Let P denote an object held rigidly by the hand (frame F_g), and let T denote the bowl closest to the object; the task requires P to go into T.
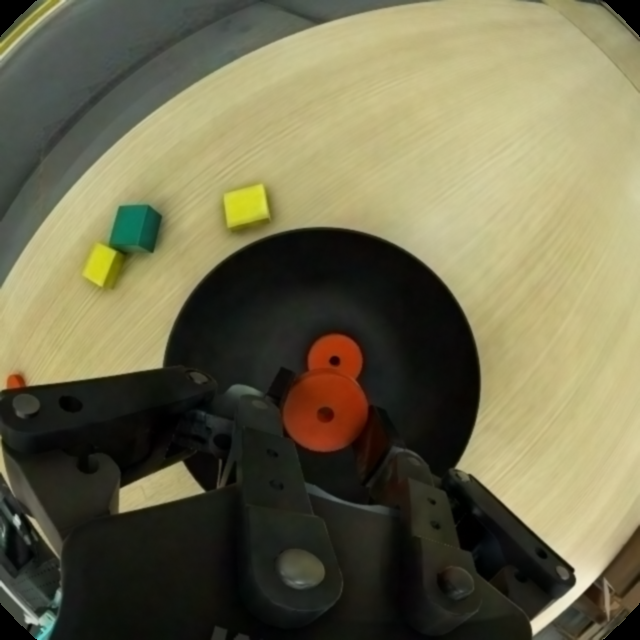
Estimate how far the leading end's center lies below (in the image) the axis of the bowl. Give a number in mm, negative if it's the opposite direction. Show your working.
Leading end at (324, 406), bowl at (322, 399)
Gap along the axis ≈ 8.2 mm
Pushed straight in, it lands at (324, 402)
Its miss has a component of 3.1 px down in the image
Scale that way ≈ 2.01 px/mm
Offset = 3.1 / 2.01 = 1.5 mm
Final answer: 1.5
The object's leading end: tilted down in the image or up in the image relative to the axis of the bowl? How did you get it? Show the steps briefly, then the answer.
Leading end at (324, 406)
10 mm back along its center line: (325, 414)
If it were straight, that would be at (325, 411)
The difference has a component of 2.8 px down in the image
At about 2.26 px/mm, that's 2.8 / 2.26 = 1.2 mm
Its tail end leans asin(1.2 / 10) = 7° that way, so its leading end points up in the image
Final answer: up
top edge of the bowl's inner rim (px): (322, 229)
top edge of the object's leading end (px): (324, 367)
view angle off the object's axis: 21°
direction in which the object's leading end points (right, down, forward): [-0.02, -0.06, 1.00]
